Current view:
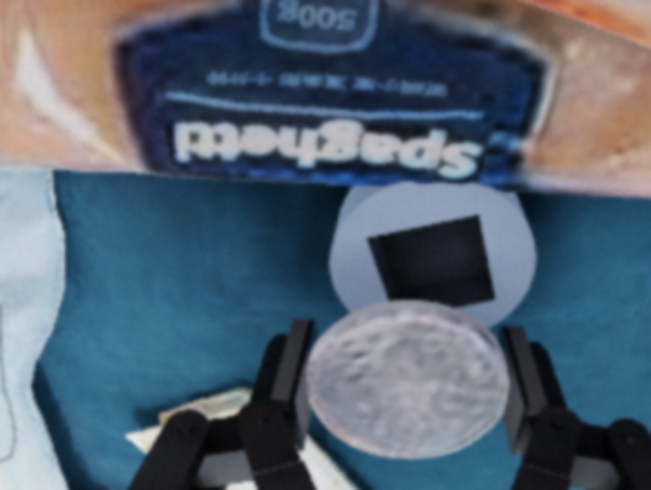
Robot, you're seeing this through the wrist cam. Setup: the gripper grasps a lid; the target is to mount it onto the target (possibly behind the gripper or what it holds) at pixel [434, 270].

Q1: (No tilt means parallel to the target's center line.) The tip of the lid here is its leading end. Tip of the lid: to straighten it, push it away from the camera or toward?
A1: Toward

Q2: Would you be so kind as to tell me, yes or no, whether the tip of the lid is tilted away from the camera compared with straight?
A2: Yes

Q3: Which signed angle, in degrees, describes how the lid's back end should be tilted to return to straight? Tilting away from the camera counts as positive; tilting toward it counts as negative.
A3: +8°

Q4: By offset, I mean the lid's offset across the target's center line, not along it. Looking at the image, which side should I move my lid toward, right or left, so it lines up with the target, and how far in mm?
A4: Right, 9.7 mm

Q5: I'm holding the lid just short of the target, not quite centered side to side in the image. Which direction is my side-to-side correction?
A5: Rightward.

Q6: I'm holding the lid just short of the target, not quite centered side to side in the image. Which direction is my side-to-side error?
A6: Leftward.

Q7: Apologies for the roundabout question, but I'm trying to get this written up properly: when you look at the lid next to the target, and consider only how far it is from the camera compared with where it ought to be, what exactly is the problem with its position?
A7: It's too far from the camera

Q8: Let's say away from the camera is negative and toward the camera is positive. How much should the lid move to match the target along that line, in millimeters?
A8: +32.7 mm

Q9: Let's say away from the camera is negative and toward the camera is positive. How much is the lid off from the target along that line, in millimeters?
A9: -32.7 mm
